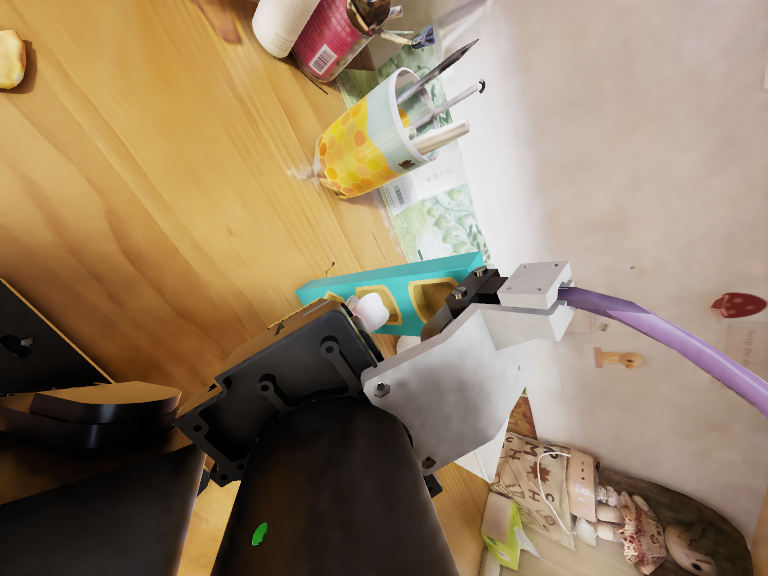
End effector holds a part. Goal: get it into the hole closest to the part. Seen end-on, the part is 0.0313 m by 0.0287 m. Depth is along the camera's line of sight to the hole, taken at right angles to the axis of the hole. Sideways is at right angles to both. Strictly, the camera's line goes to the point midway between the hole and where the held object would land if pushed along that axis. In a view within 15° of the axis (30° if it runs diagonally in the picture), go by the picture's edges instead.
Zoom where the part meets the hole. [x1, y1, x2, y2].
[330, 260, 430, 360]
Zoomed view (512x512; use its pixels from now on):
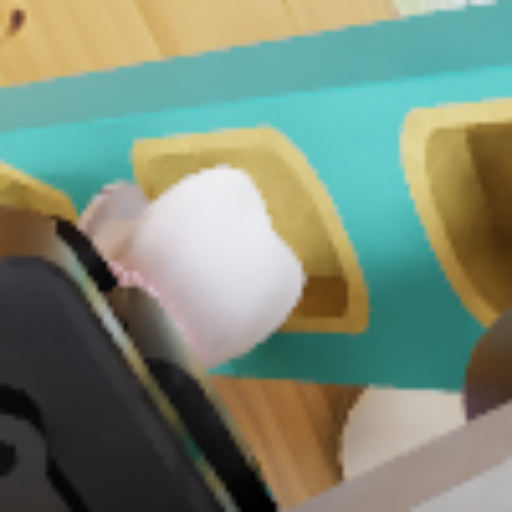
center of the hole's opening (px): [246, 235]
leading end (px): [217, 228]
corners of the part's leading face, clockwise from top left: [126, 179], [245, 161], [315, 282], [192, 286]
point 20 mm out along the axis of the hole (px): [173, 306]
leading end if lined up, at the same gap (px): [230, 251]
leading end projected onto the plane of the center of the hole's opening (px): [234, 213]
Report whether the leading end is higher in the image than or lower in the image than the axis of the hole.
higher
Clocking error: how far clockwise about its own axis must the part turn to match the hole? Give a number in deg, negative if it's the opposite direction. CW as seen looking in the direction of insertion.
5
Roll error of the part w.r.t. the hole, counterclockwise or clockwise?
counterclockwise
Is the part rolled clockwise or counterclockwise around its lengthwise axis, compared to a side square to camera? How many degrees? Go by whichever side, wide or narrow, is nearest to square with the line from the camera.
clockwise, 24 degrees
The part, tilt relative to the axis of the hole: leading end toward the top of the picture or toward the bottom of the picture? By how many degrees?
up, 1 degree
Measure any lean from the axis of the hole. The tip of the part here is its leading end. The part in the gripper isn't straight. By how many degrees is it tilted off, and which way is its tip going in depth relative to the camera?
5°, tip toward the camera
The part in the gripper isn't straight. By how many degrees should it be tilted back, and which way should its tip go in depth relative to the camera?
5°, tip away from the camera
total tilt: 5 degrees
